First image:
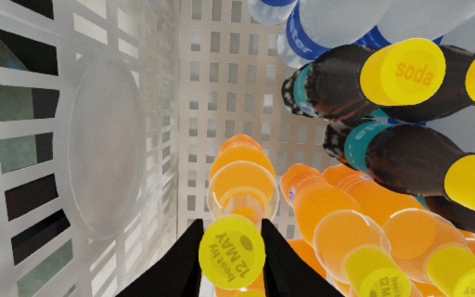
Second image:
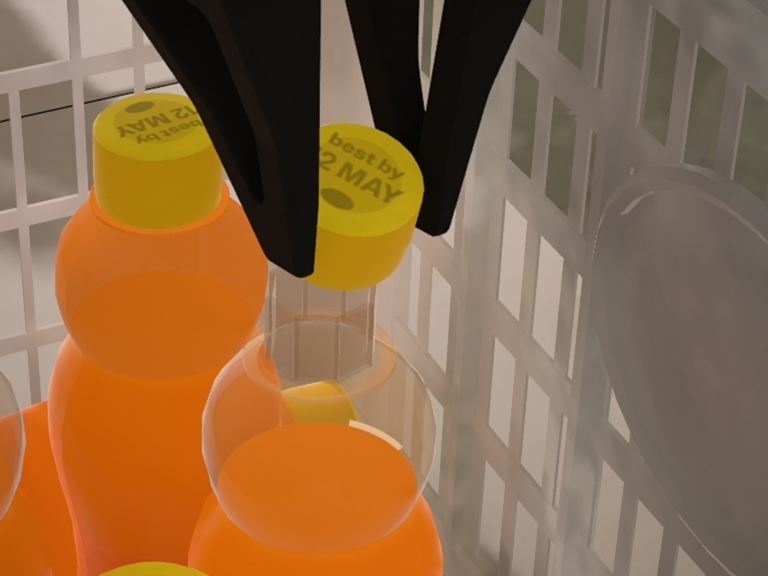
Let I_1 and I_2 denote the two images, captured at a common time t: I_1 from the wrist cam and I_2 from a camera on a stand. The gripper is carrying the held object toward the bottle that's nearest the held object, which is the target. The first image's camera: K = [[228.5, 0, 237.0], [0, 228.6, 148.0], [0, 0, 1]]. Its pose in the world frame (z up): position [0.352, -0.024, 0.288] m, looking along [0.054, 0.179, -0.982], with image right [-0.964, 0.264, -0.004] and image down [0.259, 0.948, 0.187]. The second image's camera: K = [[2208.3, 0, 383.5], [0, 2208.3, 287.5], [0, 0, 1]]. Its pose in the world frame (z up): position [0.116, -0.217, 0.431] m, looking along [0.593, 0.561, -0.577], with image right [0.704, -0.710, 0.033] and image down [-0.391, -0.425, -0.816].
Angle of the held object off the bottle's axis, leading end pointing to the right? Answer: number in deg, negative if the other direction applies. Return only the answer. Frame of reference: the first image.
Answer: -1

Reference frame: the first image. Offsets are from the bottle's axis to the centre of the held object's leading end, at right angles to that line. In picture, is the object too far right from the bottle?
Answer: No

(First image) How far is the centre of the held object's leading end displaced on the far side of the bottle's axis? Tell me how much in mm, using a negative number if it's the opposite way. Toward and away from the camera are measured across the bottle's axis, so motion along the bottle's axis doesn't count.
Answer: 4.9

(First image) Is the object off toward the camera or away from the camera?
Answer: away from the camera

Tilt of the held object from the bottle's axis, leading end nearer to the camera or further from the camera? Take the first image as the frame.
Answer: Further

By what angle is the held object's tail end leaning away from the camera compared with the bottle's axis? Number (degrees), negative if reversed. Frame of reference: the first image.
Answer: -21
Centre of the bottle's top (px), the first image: [244, 225]
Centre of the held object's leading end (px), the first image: [232, 243]
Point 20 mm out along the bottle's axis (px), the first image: [245, 249]
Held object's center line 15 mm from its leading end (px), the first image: [232, 251]
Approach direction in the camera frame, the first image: [0.00, -0.19, 0.98]
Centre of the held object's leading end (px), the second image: [337, 233]
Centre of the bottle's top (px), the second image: [321, 287]
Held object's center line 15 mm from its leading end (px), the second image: [350, 187]
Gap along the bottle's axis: 8.1 mm
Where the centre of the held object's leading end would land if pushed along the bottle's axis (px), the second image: [336, 266]
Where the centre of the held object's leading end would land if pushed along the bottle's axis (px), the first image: [232, 234]
